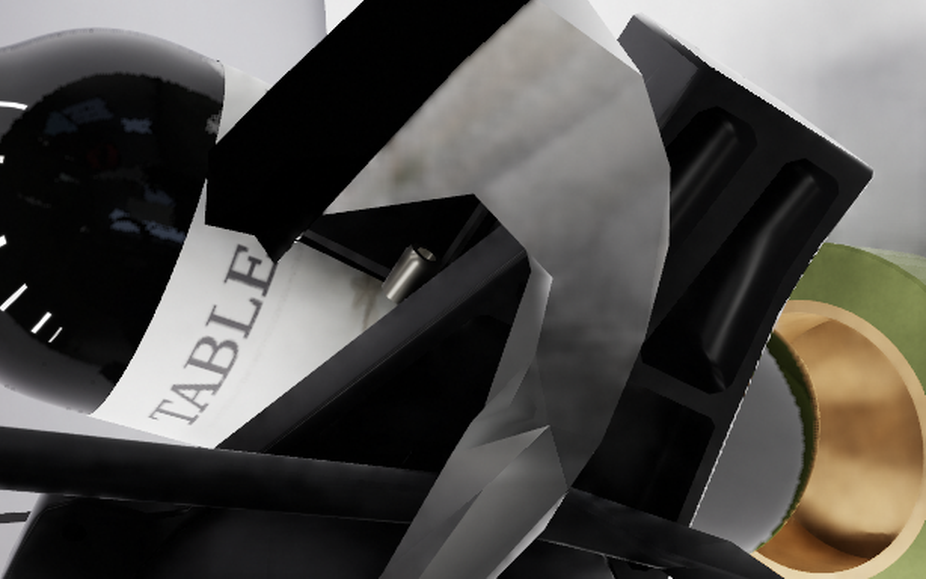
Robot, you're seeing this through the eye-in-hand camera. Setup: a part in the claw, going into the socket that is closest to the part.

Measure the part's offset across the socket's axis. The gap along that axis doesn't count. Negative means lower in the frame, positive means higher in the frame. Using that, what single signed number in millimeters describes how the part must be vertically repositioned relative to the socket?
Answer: -1 mm
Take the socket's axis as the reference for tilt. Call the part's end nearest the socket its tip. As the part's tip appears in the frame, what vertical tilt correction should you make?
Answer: Tip tilted up
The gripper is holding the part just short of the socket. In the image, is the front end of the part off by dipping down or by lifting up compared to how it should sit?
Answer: down
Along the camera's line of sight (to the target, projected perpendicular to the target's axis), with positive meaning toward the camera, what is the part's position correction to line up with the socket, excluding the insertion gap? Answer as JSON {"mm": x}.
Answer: {"mm": 3}
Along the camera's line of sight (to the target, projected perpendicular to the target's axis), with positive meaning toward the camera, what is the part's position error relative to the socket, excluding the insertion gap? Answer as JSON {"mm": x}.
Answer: {"mm": -3}
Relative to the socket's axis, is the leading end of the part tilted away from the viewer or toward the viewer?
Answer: Toward
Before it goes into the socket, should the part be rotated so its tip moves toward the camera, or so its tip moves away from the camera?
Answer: It should be rotated so its tip moves away from the camera.
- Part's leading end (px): (718, 441)
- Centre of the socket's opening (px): (796, 440)
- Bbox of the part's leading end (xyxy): [633, 327, 823, 565]
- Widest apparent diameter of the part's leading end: 244 px
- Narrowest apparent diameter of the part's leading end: 185 px
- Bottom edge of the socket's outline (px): (815, 573)
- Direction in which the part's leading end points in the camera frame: [0.83, 0.33, 0.45]
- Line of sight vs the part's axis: 44°
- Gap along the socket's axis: 26 mm
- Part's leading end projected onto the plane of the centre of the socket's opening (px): (786, 437)
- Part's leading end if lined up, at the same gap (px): (729, 445)
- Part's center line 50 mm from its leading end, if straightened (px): (557, 453)
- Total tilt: 17°
